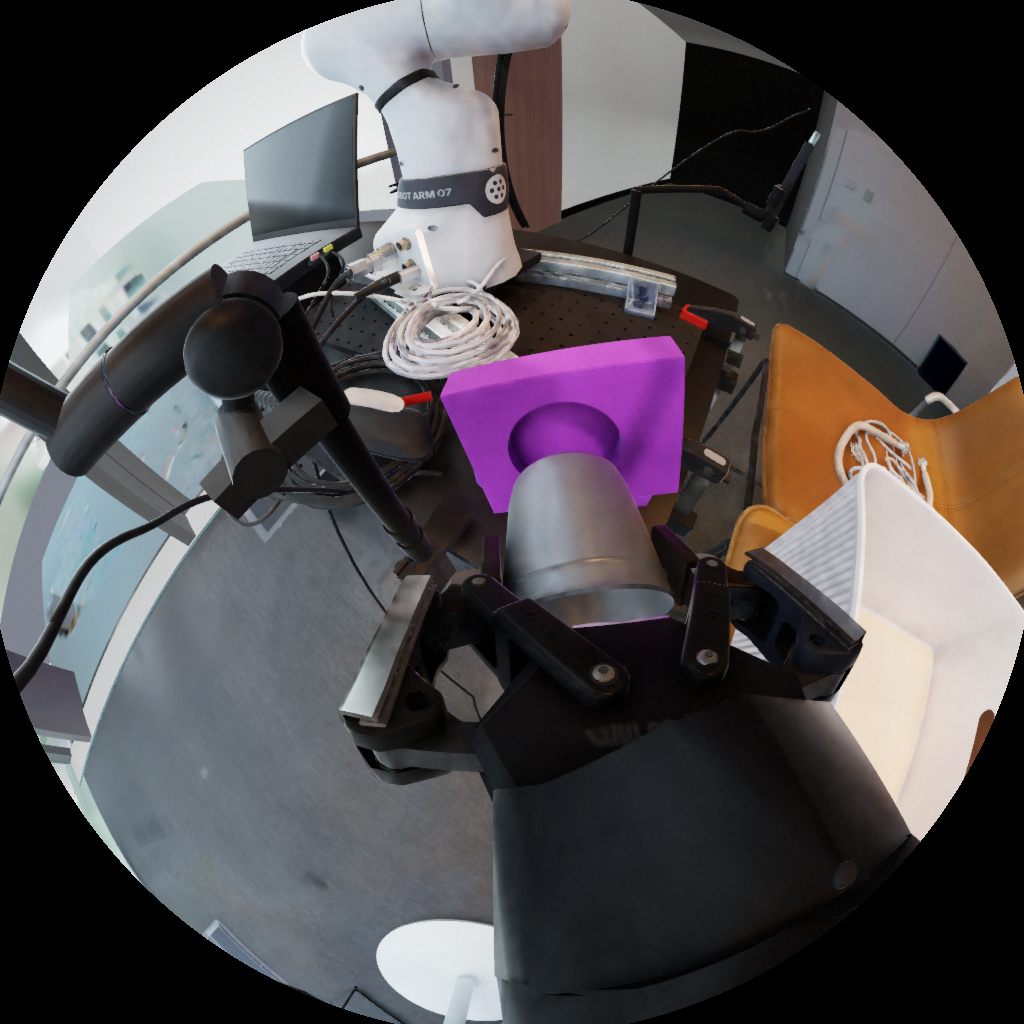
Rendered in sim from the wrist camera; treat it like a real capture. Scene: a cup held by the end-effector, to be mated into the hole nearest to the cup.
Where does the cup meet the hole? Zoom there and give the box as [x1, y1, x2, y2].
[390, 310, 740, 660]
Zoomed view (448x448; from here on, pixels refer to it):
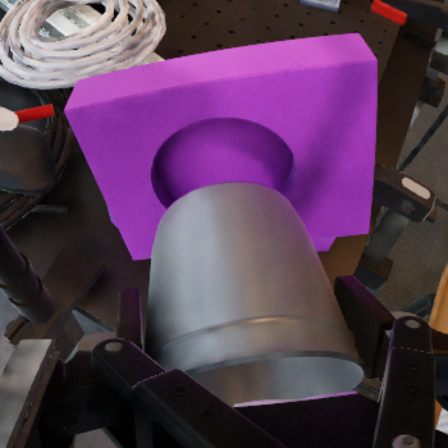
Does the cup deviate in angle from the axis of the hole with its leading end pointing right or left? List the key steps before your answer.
Leading end at (226, 226)
50 mm back along its center line: (245, 338)
If it were straight, that would be at (228, 332)
The difference has a component of 17.2 px right
At about 2.87 px/mm, that's 17.2 / 2.87 = 6.0 mm
Its back end leans asin(6.0 / 50) = 7° that way, so its leading end points left
Answer: left
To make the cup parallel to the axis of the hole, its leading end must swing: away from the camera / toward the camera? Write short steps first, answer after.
Leading end at (226, 226)
50 mm back along its center line: (245, 338)
If it were straight, that would be at (228, 332)
The difference has a component of 8.8 px away from the camera
At about 1.47 px/mm, that's 8.8 / 1.47 = 6.0 mm
Its back end leans asin(6.0 / 50) = 7° that way, so its leading end points toward the camera
Answer: away
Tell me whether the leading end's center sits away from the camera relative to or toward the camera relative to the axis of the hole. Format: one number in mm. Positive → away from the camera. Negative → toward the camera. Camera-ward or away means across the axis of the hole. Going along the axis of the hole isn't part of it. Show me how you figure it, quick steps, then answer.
Leading end at (226, 226), hole at (224, 179)
Gap along the axis ≈ 26.7 mm
Pushed straight in, it lands at (224, 184)
Its miss has a component of 5.0 px away from the camera
Scale that way ≈ 1.7 px/mm
Offset = 5.0 / 1.7 = 2.9 mm
Answer: +2.9
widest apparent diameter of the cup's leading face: 137 px
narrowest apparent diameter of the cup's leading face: 84 px
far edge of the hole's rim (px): (226, 230)
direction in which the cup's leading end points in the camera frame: [-0.05, -0.83, 0.56]
